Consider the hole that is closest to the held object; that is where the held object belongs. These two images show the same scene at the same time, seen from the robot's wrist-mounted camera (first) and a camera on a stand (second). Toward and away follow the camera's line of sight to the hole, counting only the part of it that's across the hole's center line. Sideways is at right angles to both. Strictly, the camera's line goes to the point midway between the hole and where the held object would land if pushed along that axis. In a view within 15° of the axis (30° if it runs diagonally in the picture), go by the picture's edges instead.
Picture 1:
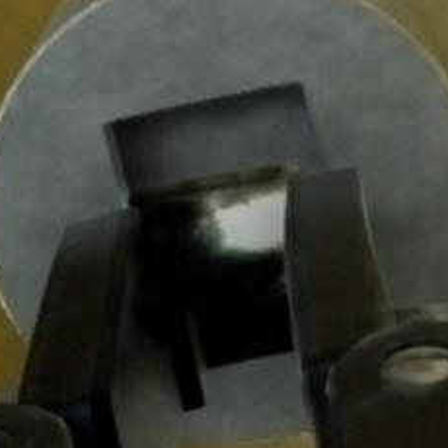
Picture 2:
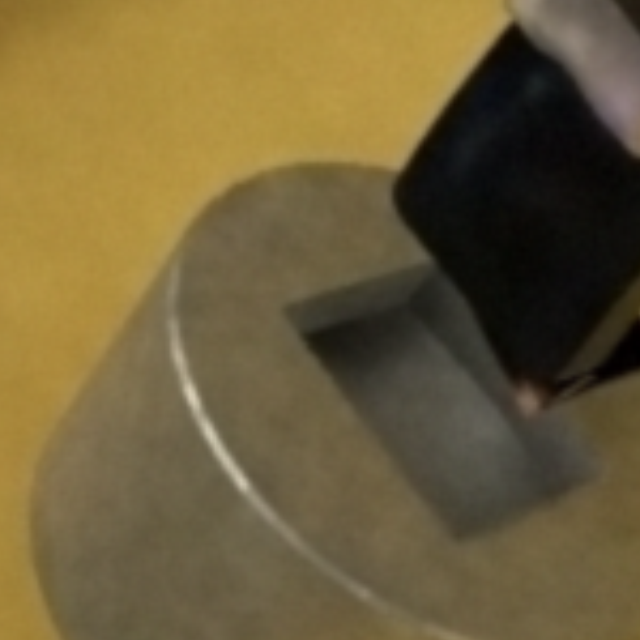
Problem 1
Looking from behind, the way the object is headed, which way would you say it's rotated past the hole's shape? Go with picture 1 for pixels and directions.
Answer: Clockwise.
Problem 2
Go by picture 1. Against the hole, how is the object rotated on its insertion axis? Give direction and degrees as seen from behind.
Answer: Clockwise 2°
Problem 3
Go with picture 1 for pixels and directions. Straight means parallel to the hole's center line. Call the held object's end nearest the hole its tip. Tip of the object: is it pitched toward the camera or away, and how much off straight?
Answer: Toward, 11°
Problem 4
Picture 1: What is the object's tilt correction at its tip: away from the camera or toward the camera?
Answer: The tip needs 11° away from the camera.
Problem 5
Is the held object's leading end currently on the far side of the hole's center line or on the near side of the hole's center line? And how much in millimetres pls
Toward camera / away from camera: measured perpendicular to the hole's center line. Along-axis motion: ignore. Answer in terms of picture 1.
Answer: 0.3 mm to the near side
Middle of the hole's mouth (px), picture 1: (232, 214)
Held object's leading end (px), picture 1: (238, 264)
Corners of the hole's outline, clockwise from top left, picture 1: (101, 122), (310, 77), (359, 303), (156, 345)
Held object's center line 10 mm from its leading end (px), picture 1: (240, 327)
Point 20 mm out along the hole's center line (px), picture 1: (232, 293)
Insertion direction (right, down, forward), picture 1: [0.00, -0.19, 0.98]
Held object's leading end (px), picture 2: (535, 289)
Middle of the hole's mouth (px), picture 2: (450, 391)
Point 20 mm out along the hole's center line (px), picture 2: (568, 248)
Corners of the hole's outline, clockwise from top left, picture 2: (277, 306), (446, 255), (619, 474), (454, 543)
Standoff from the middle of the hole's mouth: 14.1 mm
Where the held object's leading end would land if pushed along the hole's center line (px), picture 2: (454, 388)
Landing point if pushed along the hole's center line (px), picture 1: (238, 211)
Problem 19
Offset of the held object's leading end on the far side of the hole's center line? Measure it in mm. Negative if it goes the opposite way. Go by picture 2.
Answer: 0.7
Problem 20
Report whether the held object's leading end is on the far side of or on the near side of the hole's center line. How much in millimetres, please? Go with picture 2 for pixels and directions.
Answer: 0.7 mm to the far side
